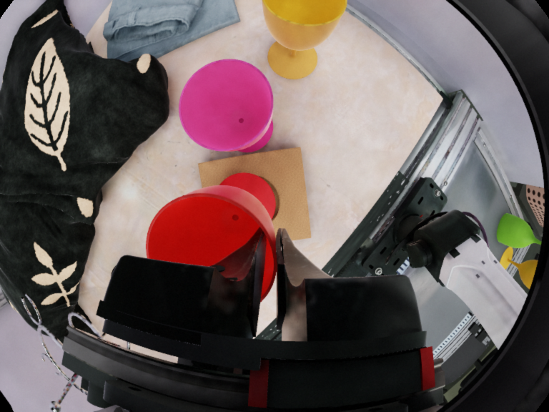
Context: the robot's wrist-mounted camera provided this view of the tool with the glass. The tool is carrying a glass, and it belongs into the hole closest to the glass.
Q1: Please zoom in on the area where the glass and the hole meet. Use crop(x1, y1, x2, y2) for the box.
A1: crop(170, 150, 330, 310)
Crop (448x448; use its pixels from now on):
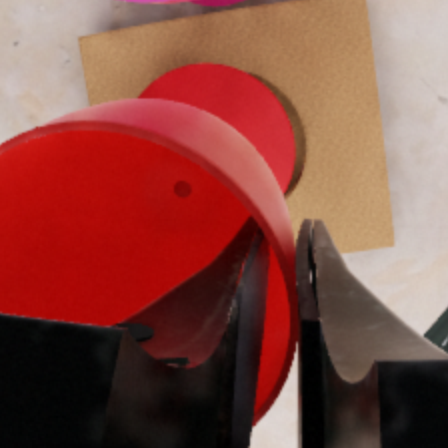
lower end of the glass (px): (207, 151)
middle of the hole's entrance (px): (227, 148)
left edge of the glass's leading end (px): (122, 151)
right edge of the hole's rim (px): (306, 148)
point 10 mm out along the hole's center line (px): (225, 152)
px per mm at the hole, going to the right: 1.9

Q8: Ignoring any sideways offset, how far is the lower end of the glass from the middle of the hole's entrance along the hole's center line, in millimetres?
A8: Can't tell exactly from nearly end-on: roughly 36 to 70 mm. A look from the side would settle it.
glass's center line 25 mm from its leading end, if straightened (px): (199, 163)
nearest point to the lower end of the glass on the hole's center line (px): (218, 166)
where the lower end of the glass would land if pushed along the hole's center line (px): (217, 134)

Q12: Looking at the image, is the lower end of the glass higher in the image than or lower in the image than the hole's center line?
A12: higher

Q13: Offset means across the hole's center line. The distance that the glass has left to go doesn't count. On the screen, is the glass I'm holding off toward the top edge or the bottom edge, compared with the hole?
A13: top

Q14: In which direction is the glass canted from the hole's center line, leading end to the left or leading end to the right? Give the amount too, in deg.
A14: right, 1 degree

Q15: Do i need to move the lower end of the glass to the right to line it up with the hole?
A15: yes

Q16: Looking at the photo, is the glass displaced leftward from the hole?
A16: Yes
